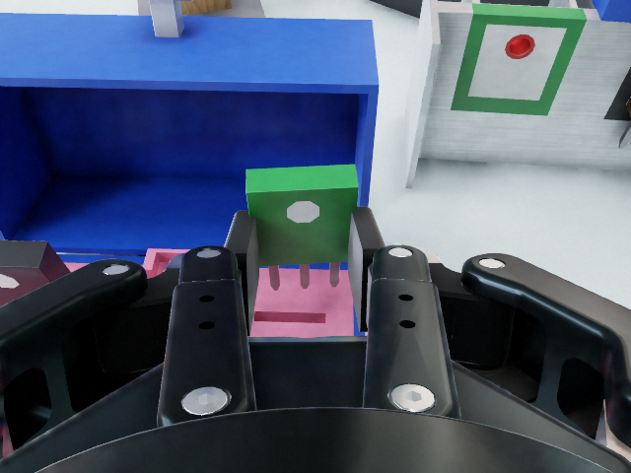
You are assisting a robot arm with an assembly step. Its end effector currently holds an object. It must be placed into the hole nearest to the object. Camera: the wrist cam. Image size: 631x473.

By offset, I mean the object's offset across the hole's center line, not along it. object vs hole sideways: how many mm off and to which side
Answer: 5.6 mm, right
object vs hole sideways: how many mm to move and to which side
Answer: 5.6 mm, left
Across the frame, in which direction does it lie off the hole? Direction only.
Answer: right
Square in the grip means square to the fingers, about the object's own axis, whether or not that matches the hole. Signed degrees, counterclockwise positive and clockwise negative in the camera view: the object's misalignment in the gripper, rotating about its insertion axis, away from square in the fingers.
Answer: 2.5°
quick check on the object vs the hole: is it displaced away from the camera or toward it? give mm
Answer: away from the camera, 6.7 mm
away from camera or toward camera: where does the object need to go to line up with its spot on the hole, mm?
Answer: toward camera, 6.7 mm
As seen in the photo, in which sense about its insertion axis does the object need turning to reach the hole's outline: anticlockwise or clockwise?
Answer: clockwise
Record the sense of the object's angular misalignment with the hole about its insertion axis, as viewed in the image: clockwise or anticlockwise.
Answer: anticlockwise
